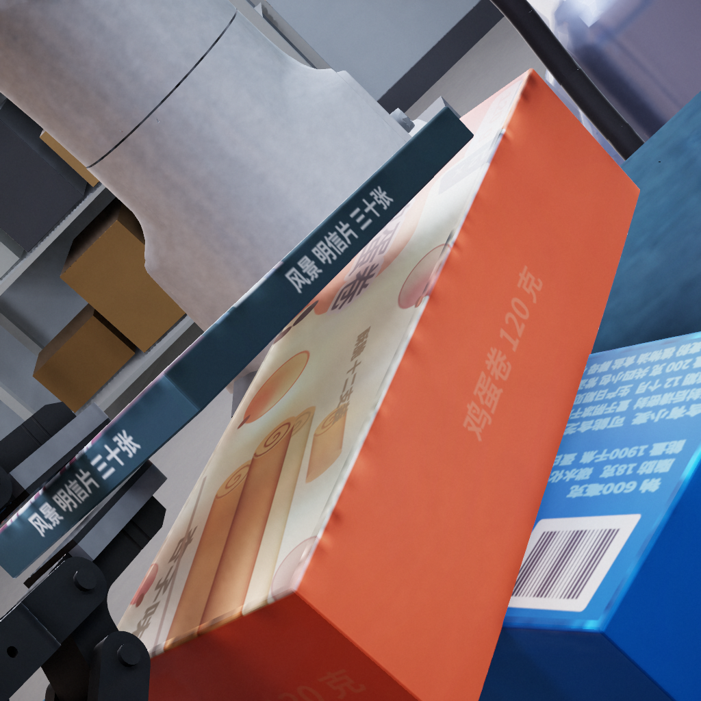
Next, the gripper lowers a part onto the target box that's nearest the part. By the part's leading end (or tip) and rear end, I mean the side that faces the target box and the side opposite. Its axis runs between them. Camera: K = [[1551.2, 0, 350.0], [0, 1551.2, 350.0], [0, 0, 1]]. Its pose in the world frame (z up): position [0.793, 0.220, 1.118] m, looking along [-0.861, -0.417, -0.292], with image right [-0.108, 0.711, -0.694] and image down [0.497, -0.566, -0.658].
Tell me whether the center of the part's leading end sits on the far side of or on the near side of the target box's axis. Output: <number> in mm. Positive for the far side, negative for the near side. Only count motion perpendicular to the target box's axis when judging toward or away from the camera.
-27.2
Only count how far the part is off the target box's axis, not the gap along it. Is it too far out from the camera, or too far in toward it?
Too far in toward the camera, 27.2 mm.
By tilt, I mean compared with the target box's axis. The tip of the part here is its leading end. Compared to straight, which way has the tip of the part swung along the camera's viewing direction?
Toward the camera
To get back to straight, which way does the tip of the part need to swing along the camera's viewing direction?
Away from the camera
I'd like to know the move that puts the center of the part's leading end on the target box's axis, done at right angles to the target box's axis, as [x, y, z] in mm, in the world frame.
[-31.1, 1.0, 0.0]
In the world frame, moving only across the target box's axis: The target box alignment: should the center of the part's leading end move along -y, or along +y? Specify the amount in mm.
+y, 1.0 mm
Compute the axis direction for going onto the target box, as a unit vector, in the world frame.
[0.00, 0.00, -1.00]
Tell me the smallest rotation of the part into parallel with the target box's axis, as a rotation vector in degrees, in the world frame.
[-3, 13, 0]
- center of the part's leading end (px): (256, 346)
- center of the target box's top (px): (331, 342)
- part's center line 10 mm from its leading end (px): (230, 319)
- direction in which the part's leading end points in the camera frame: [0.69, 0.72, 0.07]
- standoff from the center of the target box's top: 22.6 mm
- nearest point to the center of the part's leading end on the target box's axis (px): (276, 290)
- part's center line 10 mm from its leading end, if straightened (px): (229, 322)
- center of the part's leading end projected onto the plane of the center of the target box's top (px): (315, 401)
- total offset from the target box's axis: 31.1 mm
